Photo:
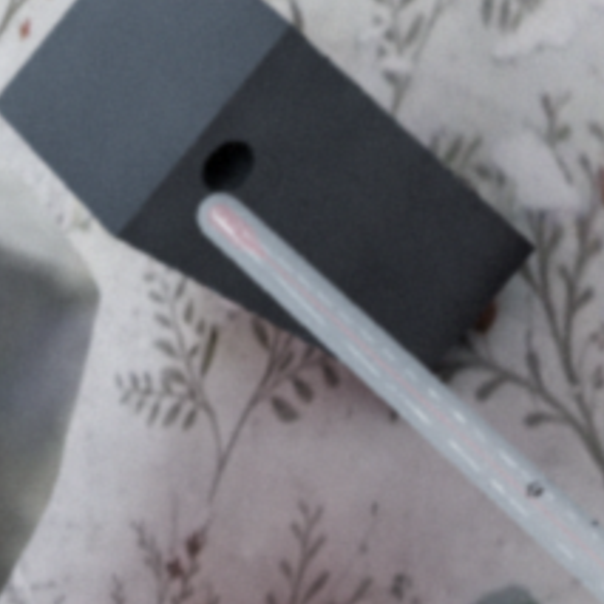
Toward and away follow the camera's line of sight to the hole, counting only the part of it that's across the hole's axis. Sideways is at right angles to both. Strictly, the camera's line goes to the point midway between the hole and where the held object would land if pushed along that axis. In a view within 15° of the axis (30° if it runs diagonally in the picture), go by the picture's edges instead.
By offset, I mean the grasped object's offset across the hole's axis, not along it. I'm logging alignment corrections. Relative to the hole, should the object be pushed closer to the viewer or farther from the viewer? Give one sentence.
It should be pushed farther from the viewer.

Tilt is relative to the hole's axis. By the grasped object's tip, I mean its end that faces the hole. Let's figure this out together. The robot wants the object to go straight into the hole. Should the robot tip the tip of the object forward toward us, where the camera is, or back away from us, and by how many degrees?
Back away from us, 4 degrees.

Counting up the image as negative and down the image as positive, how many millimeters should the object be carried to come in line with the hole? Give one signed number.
-5 mm

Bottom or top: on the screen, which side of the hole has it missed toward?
bottom

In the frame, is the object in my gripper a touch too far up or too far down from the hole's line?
down
